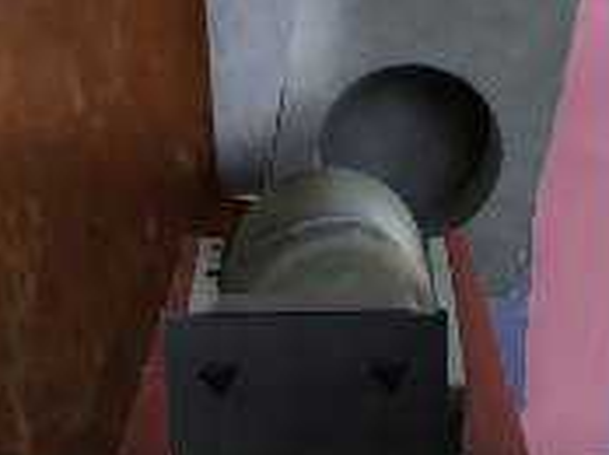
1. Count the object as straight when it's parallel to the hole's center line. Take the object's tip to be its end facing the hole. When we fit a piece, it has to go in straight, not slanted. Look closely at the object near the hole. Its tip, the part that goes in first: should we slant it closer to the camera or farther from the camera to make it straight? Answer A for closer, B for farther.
A
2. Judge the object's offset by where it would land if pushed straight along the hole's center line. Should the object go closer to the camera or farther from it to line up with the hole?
Closer
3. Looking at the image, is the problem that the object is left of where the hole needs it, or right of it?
It's left of it.
